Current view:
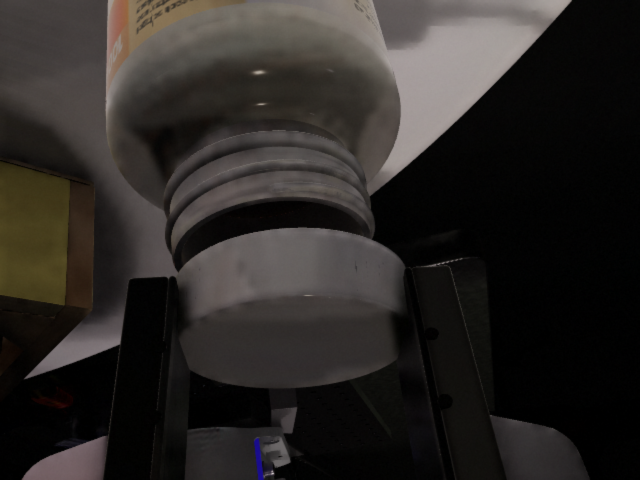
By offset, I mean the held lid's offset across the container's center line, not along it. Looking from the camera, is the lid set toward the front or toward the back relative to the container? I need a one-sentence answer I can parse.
It is set toward the back.
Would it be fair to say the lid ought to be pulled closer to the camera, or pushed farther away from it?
pulled
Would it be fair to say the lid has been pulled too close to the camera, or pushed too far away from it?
pushed
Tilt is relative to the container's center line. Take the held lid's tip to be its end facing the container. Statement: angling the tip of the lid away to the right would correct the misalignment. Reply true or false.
false
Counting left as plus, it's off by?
-2.1 mm
